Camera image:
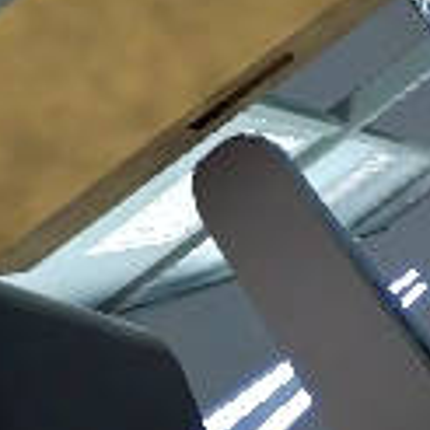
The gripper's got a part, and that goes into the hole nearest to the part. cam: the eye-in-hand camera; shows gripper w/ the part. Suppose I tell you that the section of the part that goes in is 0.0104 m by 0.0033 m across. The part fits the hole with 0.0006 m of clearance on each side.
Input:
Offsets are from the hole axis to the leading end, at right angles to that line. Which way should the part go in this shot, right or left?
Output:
It should go right.

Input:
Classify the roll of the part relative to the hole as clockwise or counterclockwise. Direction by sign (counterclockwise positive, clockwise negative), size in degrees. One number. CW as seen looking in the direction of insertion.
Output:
20

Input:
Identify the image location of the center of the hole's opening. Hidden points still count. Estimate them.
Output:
(242, 92)

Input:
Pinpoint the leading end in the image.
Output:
(218, 148)

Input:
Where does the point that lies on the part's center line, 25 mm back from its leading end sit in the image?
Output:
(376, 374)

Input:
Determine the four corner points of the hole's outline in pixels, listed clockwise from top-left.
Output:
(186, 127), (288, 50), (296, 57), (197, 131)

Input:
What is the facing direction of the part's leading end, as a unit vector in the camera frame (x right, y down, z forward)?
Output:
[-0.58, -0.78, 0.23]

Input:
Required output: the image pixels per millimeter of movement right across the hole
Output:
10.8

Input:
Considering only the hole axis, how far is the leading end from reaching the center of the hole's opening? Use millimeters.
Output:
2.5 mm

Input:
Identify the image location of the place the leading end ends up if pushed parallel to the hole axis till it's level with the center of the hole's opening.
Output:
(203, 127)

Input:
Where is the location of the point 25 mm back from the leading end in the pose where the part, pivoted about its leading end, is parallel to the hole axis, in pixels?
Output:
(376, 373)
